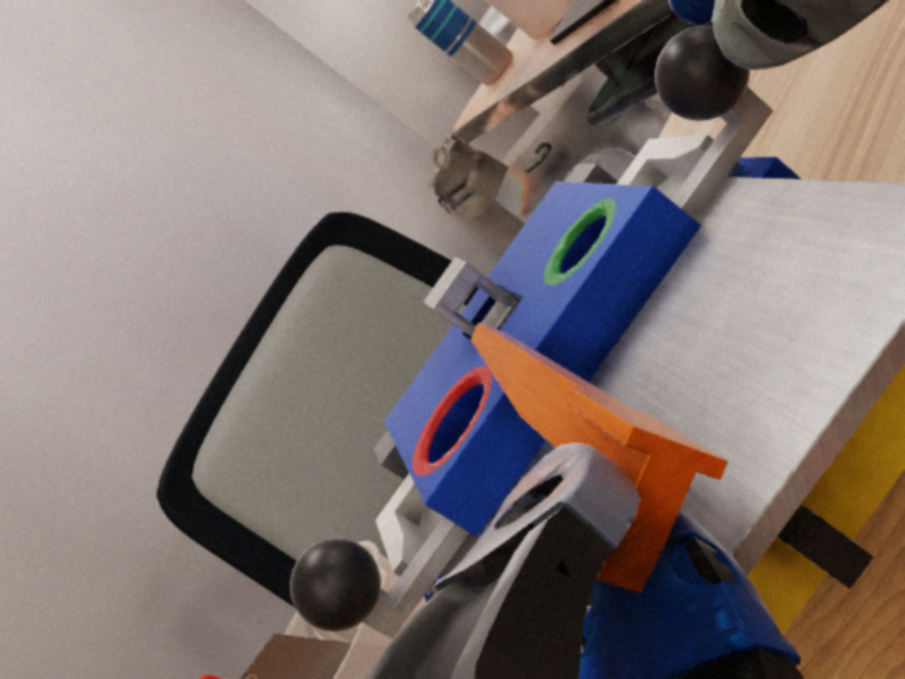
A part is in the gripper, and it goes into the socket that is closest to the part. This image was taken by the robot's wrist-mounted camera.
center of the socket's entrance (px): (483, 310)
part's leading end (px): (488, 336)
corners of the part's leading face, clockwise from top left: (477, 321), (506, 332), (498, 352), (469, 341)
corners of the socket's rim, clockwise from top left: (477, 283), (509, 307), (488, 335), (456, 312)
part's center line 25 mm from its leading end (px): (516, 355)
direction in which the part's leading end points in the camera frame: [-0.21, -0.17, 0.96]
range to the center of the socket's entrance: 25.2 cm
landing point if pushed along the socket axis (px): (464, 319)
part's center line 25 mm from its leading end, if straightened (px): (515, 357)
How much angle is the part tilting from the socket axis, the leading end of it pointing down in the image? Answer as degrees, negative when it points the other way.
1
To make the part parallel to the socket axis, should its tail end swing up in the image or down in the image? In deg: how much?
1 degree down
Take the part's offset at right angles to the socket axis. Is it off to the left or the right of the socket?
left
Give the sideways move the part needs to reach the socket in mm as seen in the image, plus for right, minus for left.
+5.1 mm
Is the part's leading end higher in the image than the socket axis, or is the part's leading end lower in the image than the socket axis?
lower
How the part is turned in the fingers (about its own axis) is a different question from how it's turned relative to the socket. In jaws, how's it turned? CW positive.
-13°
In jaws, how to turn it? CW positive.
+13°
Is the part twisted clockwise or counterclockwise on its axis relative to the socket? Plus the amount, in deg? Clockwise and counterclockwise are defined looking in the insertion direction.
14 degrees counterclockwise
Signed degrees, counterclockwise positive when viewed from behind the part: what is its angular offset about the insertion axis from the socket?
+14
